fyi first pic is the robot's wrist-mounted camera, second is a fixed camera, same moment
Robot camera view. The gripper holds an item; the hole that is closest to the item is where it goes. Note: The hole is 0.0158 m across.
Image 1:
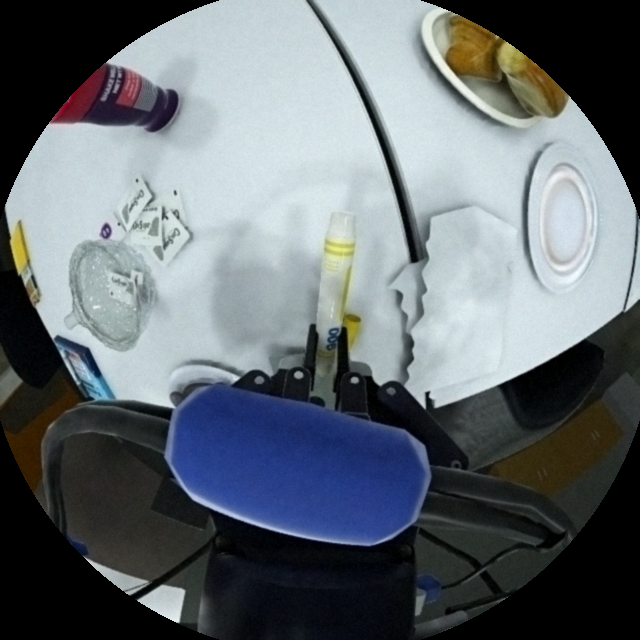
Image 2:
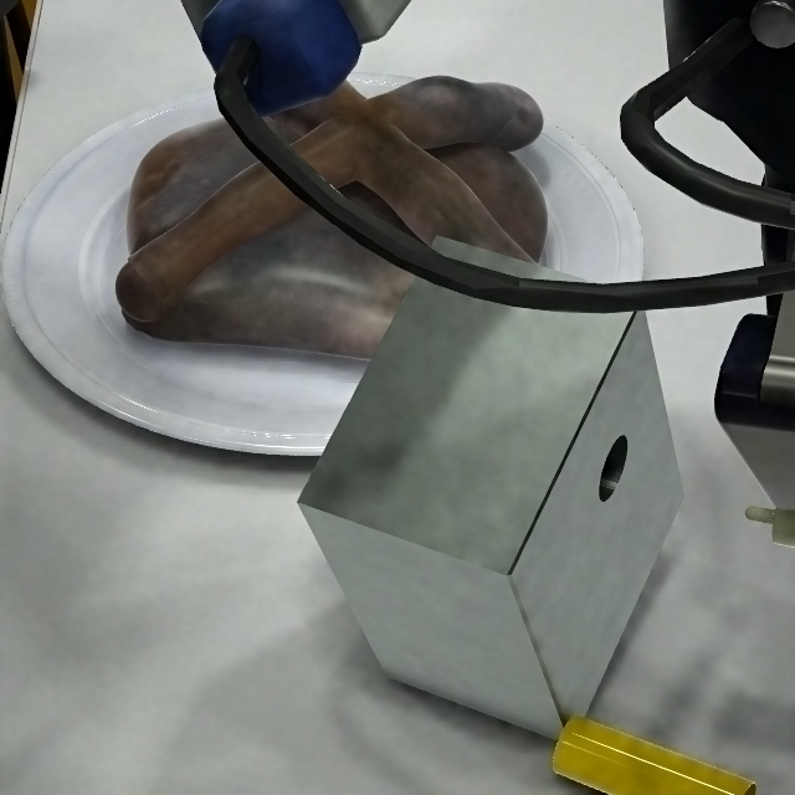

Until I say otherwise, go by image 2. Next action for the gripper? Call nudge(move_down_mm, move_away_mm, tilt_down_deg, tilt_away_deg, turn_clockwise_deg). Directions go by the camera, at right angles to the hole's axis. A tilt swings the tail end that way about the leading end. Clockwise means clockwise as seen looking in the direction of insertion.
nudge(0.0, -0.8, 7, 1, 0)
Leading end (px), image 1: (322, 375)
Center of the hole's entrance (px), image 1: (315, 403)
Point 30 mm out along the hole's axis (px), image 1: (322, 378)
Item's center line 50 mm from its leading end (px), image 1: (329, 320)
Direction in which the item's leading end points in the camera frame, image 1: [-0.08, 0.81, 0.59]
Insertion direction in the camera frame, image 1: [-0.17, 0.85, 0.50]
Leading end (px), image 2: (745, 511)
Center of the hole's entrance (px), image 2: (613, 468)
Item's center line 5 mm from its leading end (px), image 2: (767, 515)
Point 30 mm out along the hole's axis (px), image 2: (737, 509)
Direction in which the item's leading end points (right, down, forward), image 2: [-0.91, -0.16, 0.37]
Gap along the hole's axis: 31.6 mm
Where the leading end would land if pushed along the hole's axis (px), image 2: (614, 468)
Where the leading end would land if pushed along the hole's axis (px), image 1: (315, 402)
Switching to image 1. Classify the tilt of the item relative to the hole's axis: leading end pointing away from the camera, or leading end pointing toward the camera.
Away
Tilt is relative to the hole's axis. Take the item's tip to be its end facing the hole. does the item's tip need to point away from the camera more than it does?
no
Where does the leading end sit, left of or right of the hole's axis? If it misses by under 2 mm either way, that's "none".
none
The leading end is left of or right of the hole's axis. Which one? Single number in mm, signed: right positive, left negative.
-0.6
